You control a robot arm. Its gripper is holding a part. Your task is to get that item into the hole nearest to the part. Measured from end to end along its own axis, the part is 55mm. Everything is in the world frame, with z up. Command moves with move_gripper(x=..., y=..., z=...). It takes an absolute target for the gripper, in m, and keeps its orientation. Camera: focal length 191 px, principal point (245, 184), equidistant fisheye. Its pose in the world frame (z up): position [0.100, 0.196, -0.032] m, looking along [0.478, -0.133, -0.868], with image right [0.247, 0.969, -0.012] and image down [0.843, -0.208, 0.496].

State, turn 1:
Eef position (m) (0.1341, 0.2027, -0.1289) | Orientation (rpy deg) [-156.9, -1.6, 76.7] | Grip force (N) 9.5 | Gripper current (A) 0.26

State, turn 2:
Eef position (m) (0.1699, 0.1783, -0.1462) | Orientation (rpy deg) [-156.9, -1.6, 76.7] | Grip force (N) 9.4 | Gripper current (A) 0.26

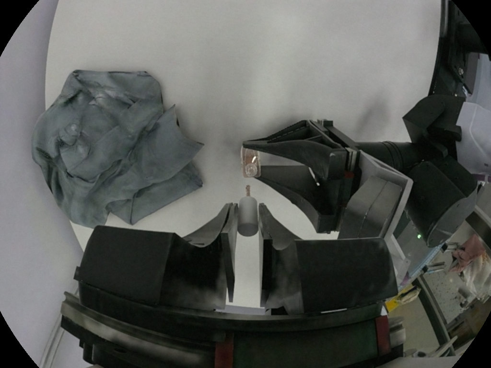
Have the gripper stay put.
move_gripper(x=0.1699, y=0.1783, z=-0.1462)
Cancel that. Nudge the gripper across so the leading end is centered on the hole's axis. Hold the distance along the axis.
move_gripper(x=0.1668, y=0.1823, z=-0.1462)
